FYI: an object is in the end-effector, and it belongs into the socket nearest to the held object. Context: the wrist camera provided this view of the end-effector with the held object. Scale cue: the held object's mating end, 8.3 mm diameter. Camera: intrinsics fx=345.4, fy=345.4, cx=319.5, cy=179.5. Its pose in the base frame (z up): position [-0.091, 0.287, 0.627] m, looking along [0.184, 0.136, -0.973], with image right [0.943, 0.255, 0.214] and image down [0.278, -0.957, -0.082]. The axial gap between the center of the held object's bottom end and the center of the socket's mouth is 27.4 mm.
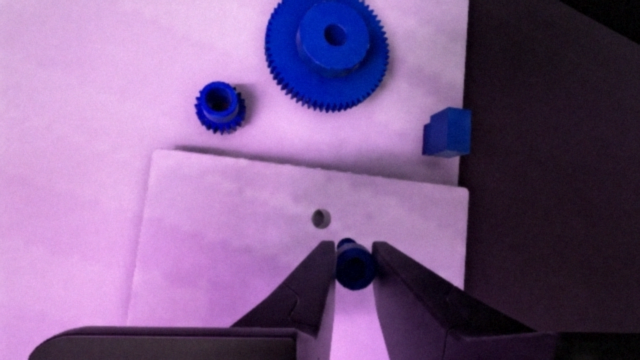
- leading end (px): (347, 248)
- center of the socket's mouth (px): (321, 218)
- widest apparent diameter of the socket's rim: 20 px
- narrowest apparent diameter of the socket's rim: 19 px
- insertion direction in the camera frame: [-0.21, 0.08, 0.97]
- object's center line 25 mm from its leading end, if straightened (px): (370, 257)
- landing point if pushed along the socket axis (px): (329, 241)
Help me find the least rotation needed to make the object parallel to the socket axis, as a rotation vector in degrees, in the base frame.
[-9, 11, 0]
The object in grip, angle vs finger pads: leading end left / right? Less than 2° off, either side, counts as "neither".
neither
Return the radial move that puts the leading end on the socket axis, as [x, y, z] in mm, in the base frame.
[-6.4, 9.1, 0.0]
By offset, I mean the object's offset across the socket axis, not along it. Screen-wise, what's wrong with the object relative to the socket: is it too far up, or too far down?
It's too far down on the screen.
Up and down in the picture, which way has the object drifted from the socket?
Down
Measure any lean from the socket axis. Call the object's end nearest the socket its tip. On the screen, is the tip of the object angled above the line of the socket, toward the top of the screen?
Yes
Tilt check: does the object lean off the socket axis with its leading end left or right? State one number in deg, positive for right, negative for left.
12
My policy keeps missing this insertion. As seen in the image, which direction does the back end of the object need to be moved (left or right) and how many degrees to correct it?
Right, 12 degrees
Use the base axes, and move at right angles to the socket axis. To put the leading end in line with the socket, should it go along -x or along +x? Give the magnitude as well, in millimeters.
-x, 6.4 mm
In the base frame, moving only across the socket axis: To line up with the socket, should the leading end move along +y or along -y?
+y
